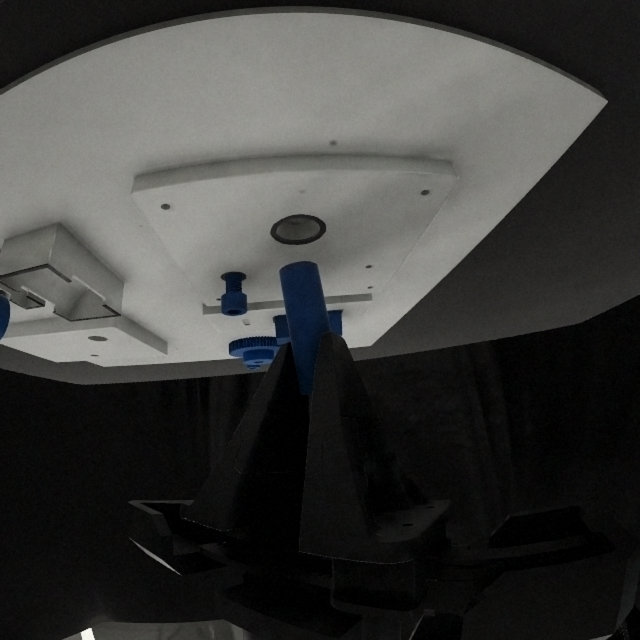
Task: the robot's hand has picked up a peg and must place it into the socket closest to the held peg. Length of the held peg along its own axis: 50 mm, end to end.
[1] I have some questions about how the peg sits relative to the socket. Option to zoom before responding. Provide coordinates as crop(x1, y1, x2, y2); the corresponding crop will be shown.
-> crop(190, 190, 390, 390)
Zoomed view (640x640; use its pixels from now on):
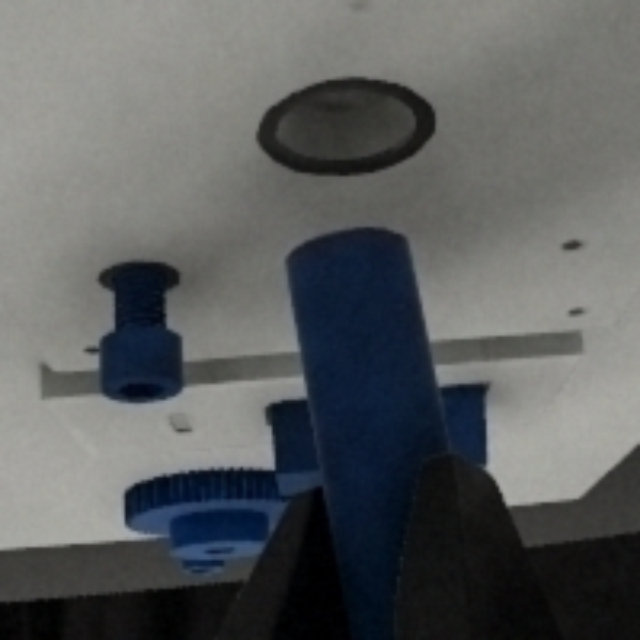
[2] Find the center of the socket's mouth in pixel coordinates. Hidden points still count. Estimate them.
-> (346, 130)
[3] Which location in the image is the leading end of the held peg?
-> (346, 250)
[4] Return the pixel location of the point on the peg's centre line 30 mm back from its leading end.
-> (387, 482)
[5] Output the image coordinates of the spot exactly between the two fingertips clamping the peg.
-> (397, 475)
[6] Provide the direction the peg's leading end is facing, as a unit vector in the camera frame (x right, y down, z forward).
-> [-0.18, -0.97, 0.17]
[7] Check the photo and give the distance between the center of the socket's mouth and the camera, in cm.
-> 12.6 cm
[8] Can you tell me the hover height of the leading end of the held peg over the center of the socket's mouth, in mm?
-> 11.3 mm
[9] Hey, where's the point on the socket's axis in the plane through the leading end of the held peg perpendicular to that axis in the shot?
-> (354, 210)
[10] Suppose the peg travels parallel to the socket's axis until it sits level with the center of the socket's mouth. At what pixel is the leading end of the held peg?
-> (339, 173)
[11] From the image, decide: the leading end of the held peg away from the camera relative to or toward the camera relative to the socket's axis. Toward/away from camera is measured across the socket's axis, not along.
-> away
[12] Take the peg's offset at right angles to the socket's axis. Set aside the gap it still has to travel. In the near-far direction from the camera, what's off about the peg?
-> It's too far from the camera.
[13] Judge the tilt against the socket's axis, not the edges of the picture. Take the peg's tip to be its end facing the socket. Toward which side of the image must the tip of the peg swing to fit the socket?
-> Right
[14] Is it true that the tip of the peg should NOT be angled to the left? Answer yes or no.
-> yes
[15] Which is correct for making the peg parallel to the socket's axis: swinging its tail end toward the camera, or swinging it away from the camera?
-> toward
